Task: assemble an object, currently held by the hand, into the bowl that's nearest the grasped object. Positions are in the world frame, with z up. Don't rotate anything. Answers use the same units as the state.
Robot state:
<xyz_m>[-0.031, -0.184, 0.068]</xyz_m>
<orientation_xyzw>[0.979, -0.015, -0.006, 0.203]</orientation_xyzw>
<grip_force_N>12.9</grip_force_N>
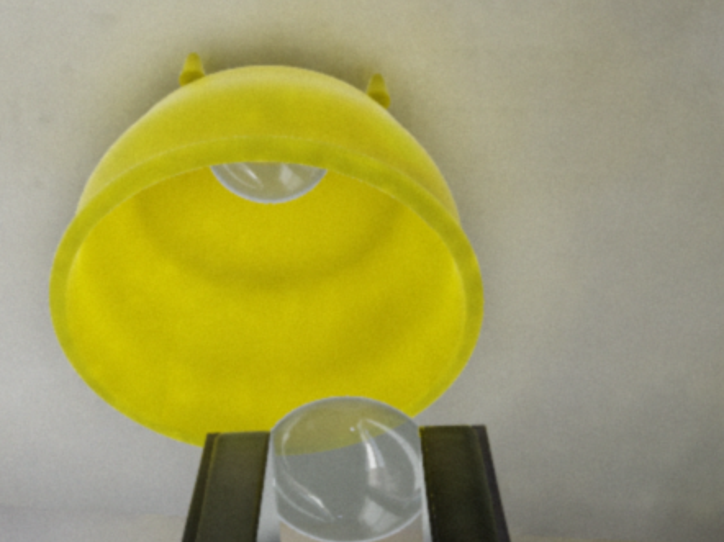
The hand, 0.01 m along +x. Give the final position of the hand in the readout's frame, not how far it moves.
[-0.021, -0.184, 0.068]

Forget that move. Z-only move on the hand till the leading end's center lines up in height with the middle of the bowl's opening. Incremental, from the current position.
[0.000, 0.000, -0.028]
